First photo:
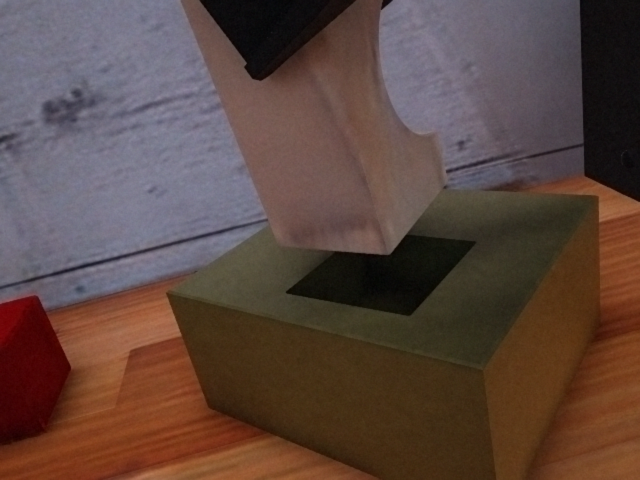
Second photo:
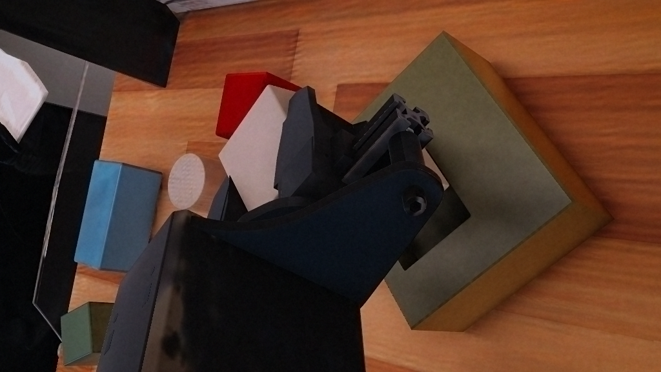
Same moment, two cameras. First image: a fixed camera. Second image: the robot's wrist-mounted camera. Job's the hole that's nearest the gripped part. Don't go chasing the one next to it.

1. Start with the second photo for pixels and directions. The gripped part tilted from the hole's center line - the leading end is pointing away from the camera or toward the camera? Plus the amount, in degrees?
5.6° toward
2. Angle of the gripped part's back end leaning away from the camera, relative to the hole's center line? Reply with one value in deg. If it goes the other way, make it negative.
5.6
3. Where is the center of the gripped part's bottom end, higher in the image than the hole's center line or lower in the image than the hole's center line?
Higher
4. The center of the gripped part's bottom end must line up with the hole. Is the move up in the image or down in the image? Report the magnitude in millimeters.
8 mm down
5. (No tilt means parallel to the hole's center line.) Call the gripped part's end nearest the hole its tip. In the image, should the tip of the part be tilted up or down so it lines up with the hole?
down
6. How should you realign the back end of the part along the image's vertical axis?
Tilt it up
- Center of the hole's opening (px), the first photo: (381, 267)
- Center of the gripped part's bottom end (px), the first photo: (364, 215)
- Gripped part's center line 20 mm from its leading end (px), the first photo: (339, 135)
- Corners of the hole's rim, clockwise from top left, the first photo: (284, 292), (362, 230), (477, 241), (408, 317)
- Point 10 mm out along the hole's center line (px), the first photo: (374, 226)
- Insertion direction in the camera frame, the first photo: [0.21, 0.89, 0.40]
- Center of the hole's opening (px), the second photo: (414, 209)
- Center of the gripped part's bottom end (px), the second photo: (401, 183)
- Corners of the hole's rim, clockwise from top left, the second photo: (364, 204), (426, 147), (471, 215), (403, 272)
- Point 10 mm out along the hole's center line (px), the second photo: (399, 205)
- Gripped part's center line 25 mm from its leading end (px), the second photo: (350, 174)
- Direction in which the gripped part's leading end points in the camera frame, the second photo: [0.72, 0.11, 0.68]
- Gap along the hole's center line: 10 mm
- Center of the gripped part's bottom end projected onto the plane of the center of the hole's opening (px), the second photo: (417, 188)
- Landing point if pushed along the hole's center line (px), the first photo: (371, 253)
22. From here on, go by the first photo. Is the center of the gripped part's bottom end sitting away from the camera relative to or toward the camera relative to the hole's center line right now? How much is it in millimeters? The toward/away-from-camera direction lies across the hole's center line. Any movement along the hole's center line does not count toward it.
8 mm away
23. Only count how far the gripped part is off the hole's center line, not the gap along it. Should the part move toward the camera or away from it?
toward
